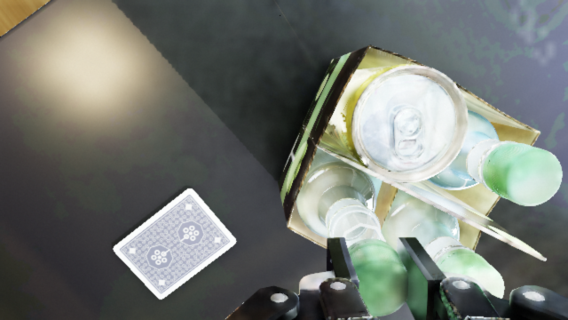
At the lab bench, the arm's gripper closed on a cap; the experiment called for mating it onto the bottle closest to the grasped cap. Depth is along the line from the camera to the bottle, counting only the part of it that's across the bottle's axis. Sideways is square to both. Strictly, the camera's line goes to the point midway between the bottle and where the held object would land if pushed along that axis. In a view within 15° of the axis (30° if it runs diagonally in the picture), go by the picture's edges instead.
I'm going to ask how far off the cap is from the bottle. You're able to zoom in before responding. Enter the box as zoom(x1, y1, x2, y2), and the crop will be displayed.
zoom(290, 190, 420, 320)
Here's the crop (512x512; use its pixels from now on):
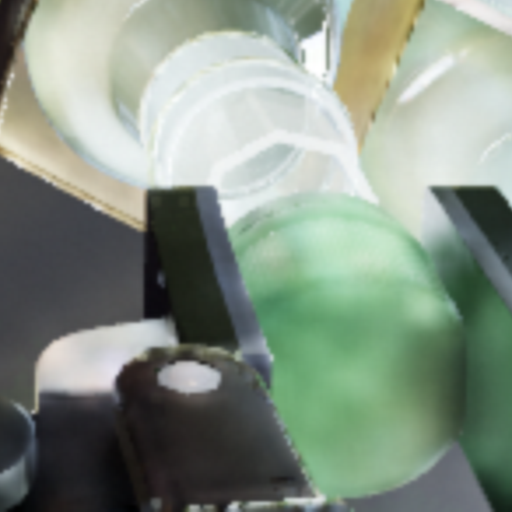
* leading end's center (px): (314, 296)
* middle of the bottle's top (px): (286, 217)
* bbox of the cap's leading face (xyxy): [199, 189, 430, 398]
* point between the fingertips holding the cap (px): (317, 273)
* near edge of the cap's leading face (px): (261, 202)
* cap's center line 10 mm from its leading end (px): (332, 343)
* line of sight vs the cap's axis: 30 deg
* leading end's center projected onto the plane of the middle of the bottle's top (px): (302, 274)
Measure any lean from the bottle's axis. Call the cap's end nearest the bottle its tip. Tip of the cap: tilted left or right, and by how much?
Right by 4°
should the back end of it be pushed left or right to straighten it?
right
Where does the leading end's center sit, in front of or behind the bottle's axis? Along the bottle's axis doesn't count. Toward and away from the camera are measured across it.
behind
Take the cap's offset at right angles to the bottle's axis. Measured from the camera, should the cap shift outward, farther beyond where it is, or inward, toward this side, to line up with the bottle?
Inward
